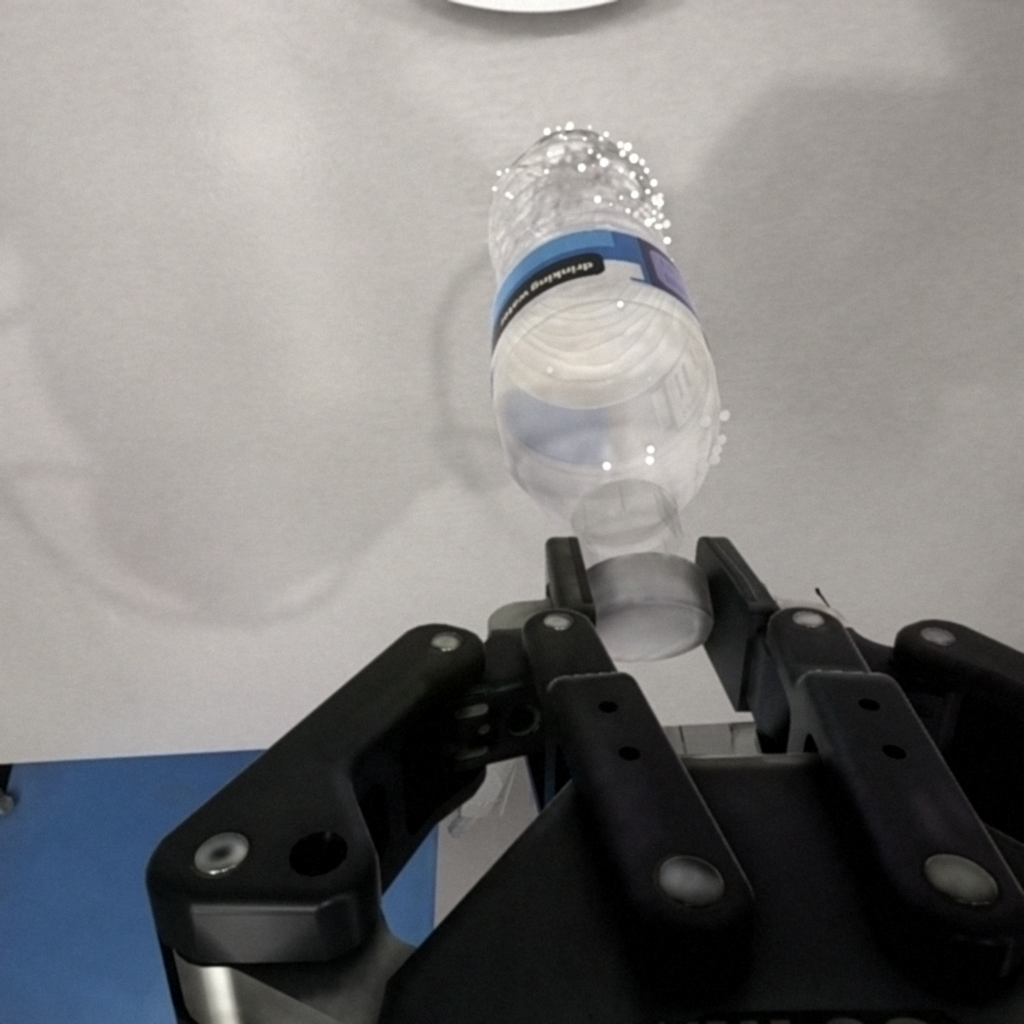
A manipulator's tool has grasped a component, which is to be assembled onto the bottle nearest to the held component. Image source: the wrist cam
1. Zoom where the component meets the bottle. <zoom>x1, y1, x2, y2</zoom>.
<zoom>550, 470, 740, 660</zoom>
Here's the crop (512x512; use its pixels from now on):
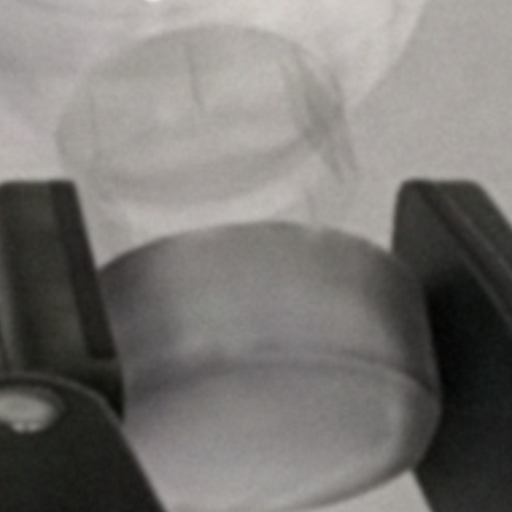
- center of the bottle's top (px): [213, 208]
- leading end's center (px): [237, 312]
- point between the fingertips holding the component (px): [227, 286]
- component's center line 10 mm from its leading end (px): [251, 423]
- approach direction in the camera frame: [-0.02, -0.69, 0.73]
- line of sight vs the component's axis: 61°
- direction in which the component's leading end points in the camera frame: [-0.02, -0.81, 0.58]
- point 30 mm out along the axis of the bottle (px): [266, 507]
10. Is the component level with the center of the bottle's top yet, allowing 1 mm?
no
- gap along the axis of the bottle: 8 mm
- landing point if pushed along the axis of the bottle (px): [224, 243]
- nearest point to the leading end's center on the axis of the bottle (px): [226, 278]
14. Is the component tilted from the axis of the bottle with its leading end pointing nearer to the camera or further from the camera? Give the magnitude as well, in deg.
11° nearer
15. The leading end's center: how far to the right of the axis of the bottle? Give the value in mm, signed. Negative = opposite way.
0
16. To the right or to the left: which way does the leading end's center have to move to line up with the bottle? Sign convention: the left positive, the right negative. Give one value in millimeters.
0
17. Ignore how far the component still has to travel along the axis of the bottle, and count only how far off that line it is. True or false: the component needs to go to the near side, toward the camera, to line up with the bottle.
True
